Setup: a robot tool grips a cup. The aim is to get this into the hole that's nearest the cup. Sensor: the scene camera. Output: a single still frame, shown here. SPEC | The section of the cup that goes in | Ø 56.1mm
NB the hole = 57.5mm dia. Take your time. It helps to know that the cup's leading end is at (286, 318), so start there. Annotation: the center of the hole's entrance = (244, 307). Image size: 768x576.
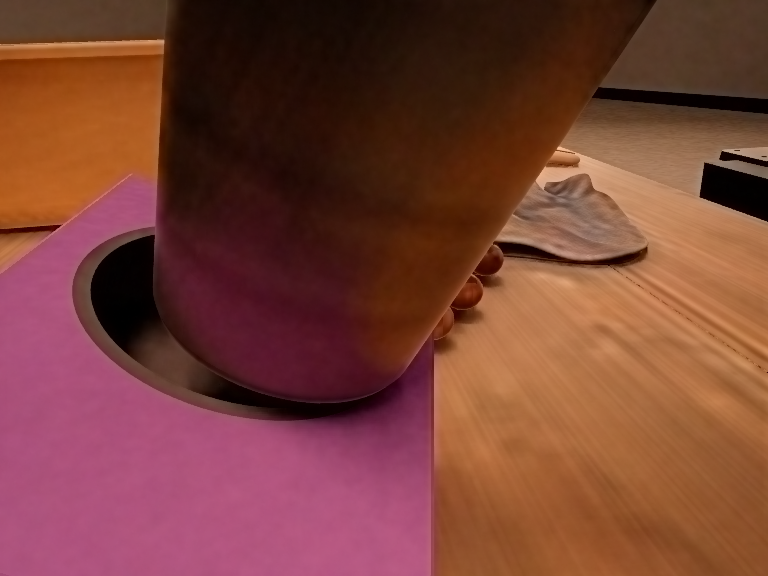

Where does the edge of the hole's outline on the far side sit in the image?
(269, 246)
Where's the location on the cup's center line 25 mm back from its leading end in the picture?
(324, 207)
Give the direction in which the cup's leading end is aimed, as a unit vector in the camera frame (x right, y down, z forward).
[-0.34, 0.81, 0.47]
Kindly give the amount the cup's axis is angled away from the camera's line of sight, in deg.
57
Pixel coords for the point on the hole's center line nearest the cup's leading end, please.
(248, 294)
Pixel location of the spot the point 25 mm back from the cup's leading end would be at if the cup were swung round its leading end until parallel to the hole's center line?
(326, 208)
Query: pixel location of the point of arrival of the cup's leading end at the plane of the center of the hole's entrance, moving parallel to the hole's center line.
(281, 330)
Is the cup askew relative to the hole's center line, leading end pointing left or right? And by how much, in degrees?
1° right
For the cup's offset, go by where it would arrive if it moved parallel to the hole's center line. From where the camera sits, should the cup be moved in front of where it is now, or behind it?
behind
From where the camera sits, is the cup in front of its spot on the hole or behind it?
in front
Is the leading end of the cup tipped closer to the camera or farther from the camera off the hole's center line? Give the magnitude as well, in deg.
1° farther
